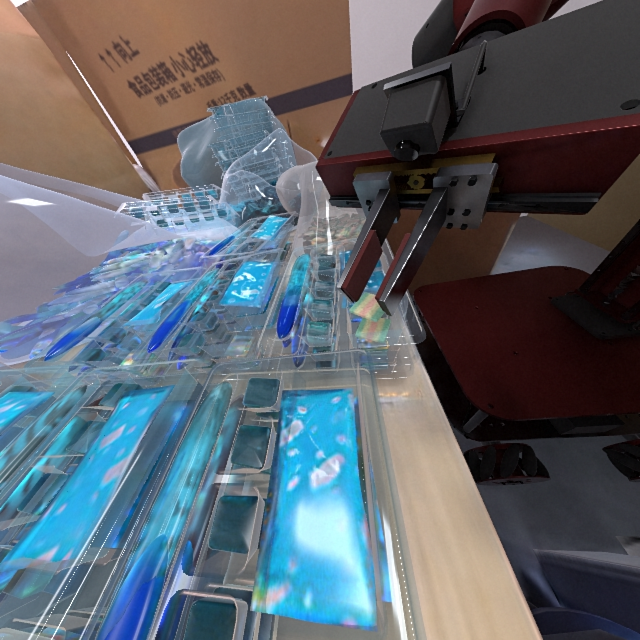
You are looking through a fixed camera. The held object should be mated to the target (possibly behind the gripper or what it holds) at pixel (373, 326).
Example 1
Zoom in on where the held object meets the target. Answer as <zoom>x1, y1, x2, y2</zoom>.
<zoom>310, 290, 410, 390</zoom>
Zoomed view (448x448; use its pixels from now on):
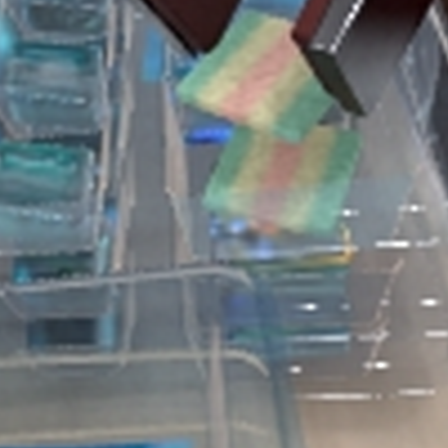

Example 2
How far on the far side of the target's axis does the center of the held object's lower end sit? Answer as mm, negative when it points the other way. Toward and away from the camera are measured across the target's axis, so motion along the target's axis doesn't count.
3.0

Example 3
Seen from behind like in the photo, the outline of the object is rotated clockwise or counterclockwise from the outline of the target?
clockwise

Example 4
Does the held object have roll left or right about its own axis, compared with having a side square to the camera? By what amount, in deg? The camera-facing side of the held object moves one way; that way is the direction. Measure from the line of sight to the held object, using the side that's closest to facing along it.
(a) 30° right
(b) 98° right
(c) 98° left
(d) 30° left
d

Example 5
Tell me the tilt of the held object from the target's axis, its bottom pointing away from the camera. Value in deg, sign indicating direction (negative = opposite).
0
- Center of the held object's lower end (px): [271, 79]
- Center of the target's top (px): [283, 165]
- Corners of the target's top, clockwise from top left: [239, 108], [364, 130], [334, 230], [199, 201]
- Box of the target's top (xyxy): [199, 108, 364, 230]
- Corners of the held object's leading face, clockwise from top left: [247, 20], [369, 57], [299, 148], [175, 101]
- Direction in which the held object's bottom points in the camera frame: [0.20, 0.70, 0.69]
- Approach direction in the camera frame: [0.19, 0.70, 0.69]
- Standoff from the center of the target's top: 16.0 mm
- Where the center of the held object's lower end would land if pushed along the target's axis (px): [273, 151]
